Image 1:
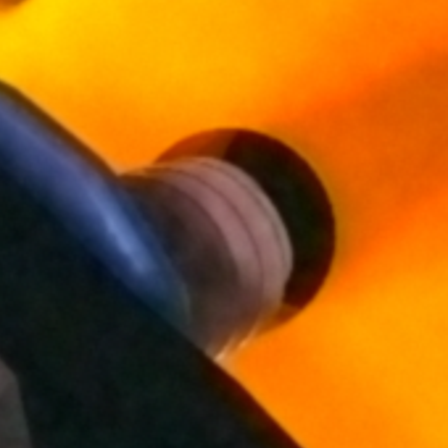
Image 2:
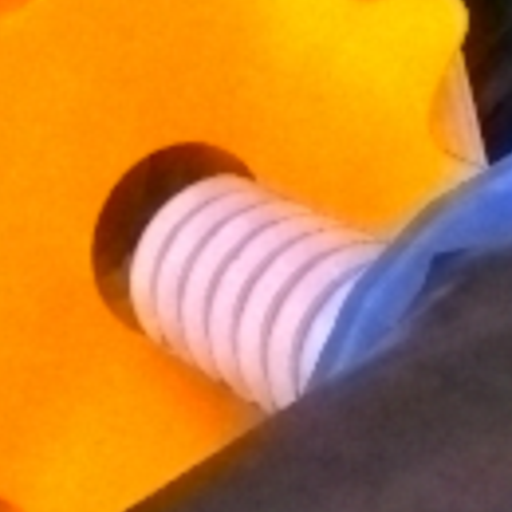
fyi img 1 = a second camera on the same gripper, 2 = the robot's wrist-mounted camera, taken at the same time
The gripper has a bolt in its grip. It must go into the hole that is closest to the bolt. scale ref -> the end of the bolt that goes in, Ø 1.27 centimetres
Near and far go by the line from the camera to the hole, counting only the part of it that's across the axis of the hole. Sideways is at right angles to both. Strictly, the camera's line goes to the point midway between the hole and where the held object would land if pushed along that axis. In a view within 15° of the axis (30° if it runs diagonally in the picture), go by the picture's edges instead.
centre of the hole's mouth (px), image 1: (230, 231)
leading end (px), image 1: (211, 238)
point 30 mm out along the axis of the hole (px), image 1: (72, 274)
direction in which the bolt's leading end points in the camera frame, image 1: [0.54, -0.09, 0.84]
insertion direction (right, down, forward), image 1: [0.49, -0.03, 0.87]
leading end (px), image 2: (205, 253)
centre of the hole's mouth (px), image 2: (182, 240)
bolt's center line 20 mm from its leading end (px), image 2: (345, 326)
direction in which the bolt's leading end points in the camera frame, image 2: [-0.44, -0.10, 0.89]
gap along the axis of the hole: 3.6 mm
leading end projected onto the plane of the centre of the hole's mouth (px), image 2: (179, 239)
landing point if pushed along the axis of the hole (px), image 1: (228, 234)
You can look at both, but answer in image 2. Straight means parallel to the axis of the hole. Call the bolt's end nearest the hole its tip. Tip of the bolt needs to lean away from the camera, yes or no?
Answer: No
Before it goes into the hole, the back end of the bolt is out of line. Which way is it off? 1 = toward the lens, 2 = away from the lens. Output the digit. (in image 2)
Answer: 1
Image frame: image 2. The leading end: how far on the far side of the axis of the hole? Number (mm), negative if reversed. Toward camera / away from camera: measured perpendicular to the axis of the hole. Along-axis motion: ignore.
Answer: -0.3
